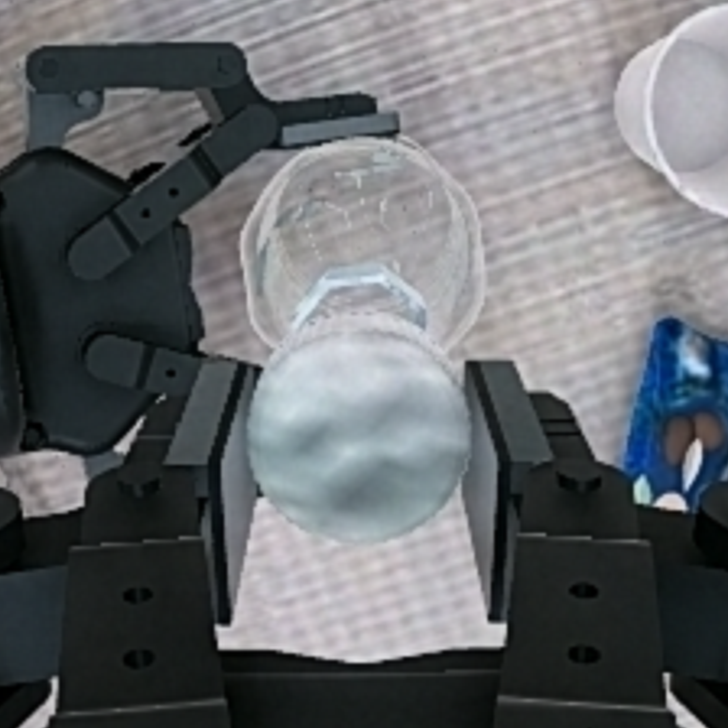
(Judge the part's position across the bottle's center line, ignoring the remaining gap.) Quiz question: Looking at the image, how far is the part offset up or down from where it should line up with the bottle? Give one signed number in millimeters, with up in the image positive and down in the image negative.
-3 mm
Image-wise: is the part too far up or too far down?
Too far down
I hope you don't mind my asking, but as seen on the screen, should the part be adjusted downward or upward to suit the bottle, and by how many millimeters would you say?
Upward, 3 mm
